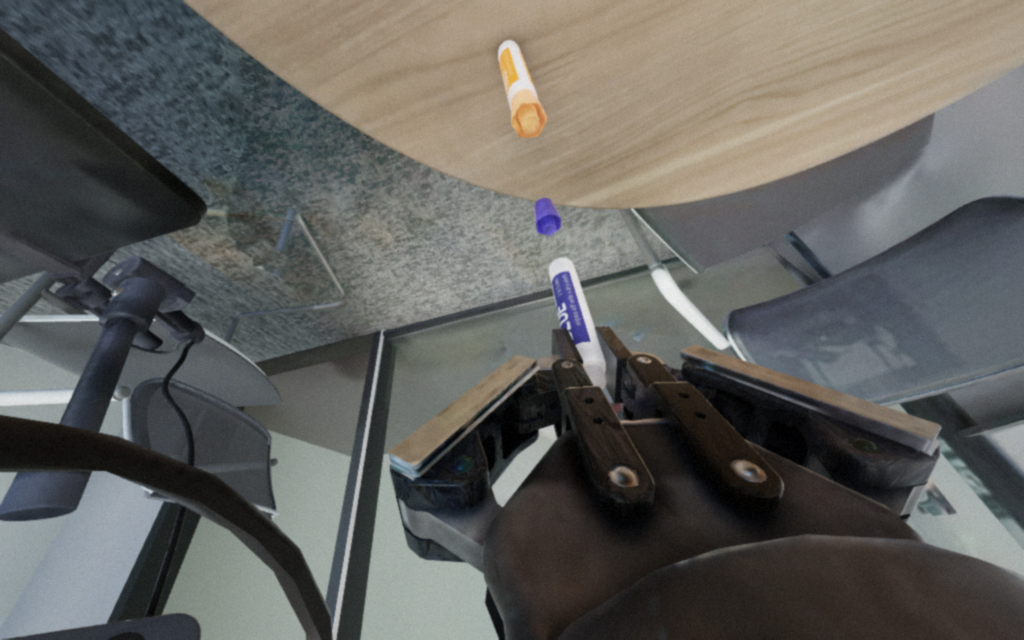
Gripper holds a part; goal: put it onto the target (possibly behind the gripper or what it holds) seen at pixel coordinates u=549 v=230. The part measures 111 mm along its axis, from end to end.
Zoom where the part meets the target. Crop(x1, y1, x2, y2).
crop(480, 180, 620, 320)
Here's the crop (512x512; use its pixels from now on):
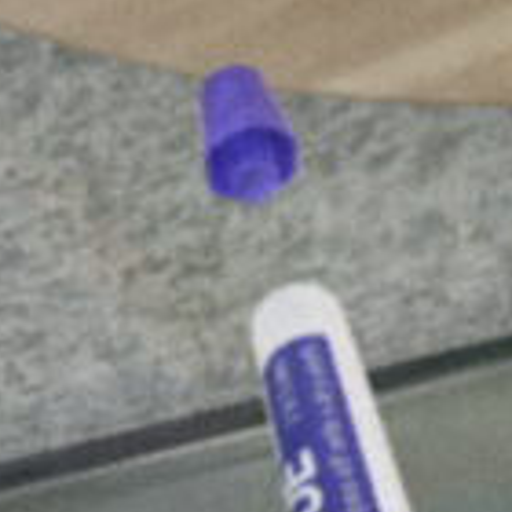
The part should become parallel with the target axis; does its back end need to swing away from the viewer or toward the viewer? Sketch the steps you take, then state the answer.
If it were straight, the part would be seen about 47° from end-on
It's seen about 33° from end-on
Its back end leans 47 - 33 = 14° toward the viewer, so its leading end points away from the viewer
Answer: away
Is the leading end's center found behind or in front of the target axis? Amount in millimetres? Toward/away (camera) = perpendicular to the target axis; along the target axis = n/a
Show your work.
Leading end at (297, 323), target at (255, 183)
Gap along the axis ≈ 33.9 mm
Pushed straight on, it lands at (264, 204)
Its miss has a component of 23.1 px away from the viewer
Scale that way ≈ 3.88 px/mm
Offset = 23.1 / 3.88 = 6.0 mm
Answer: behind, 6.0 mm
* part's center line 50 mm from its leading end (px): (343, 495)
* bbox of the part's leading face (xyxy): [251, 283, 343, 362]
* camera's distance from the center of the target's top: 24.4 cm
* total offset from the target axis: 6.0 mm
